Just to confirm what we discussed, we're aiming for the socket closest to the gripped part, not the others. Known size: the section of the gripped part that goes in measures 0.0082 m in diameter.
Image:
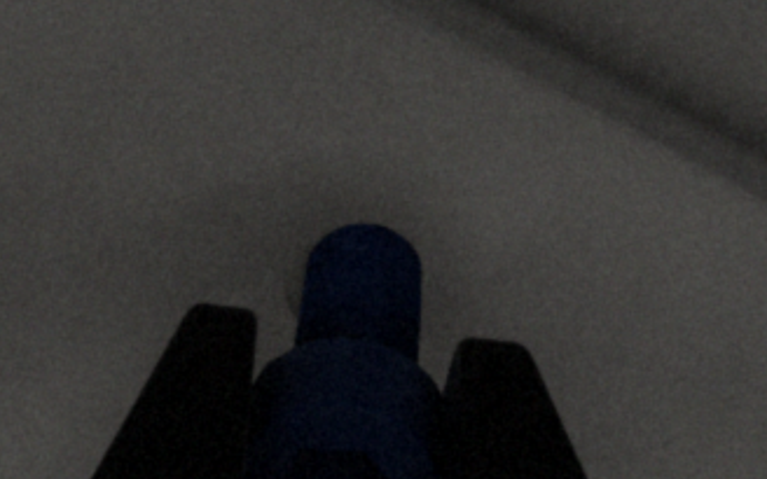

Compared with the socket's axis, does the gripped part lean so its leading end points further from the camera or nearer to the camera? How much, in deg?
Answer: nearer, 4.5 degrees

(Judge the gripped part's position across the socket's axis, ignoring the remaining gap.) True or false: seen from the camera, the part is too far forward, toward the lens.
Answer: True

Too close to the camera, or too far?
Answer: Too close.

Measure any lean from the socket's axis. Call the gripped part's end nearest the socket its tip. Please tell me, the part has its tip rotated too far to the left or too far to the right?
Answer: Too far to the left.

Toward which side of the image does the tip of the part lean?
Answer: Left

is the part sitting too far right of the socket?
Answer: yes

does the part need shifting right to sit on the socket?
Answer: no

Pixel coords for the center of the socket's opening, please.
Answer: (340, 289)

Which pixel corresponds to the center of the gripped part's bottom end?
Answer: (364, 270)

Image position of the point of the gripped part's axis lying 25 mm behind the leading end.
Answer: (343, 462)

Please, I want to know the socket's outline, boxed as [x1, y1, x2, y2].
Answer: [285, 237, 396, 341]

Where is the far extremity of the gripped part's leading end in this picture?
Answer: (346, 319)

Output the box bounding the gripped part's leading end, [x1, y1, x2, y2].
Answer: [306, 218, 422, 321]

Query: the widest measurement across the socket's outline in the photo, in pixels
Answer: 112 px

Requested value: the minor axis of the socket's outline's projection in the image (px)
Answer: 103 px

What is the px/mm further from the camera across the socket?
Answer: 11.6

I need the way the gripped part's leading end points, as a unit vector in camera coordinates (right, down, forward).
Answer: [0.12, -0.42, 0.90]

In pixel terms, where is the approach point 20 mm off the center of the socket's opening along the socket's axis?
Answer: (303, 393)

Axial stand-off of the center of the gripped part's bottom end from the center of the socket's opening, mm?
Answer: 16 mm

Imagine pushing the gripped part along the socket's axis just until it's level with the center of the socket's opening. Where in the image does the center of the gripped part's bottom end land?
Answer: (389, 196)
